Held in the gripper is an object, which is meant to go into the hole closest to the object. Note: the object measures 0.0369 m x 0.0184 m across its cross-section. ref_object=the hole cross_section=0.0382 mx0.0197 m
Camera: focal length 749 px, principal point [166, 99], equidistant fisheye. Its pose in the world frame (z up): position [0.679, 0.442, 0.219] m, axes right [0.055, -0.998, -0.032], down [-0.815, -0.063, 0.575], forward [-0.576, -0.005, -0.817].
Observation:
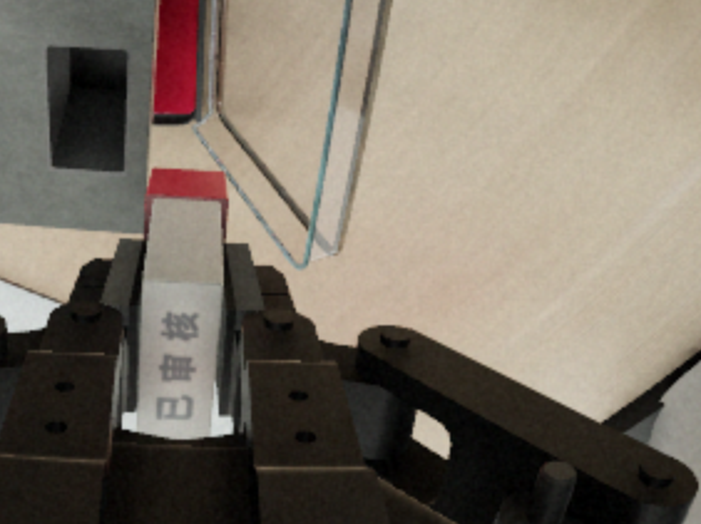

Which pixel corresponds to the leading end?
[184, 238]
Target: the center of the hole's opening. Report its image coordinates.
[87, 112]
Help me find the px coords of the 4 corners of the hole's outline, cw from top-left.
[45, 45], [127, 50], [124, 172], [51, 167]
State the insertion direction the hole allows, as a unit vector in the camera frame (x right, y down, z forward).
[0.03, -0.58, 0.82]
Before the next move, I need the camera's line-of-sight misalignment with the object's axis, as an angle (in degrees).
21.0 degrees
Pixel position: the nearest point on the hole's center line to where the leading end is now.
[78, 158]
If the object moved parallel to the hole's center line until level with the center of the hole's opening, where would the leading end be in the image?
[185, 191]
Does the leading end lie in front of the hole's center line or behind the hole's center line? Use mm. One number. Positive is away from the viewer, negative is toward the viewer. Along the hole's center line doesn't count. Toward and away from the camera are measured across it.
+23
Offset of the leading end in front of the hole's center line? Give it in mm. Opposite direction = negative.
-23
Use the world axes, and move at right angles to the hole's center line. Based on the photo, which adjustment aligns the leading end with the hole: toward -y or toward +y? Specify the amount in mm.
+y, 27 mm
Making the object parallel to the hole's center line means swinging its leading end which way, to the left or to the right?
left
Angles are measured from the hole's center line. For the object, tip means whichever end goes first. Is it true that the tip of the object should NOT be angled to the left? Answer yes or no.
no
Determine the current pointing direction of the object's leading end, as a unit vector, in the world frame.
[-0.42, -0.03, -0.91]
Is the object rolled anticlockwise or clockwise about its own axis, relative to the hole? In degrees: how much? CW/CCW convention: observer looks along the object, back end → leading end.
anticlockwise, 1.2 degrees
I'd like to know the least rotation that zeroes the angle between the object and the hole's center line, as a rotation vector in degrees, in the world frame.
[2, -25, 0]
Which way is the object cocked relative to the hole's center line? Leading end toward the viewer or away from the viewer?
away
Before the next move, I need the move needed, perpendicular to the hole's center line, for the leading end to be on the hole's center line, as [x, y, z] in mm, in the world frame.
[24.5, 26.5, 0.0]
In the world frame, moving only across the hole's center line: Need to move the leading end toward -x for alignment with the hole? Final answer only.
no
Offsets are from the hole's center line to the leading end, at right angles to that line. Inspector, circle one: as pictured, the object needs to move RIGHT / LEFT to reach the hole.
Left
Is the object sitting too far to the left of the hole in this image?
No
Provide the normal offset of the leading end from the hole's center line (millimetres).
36 mm
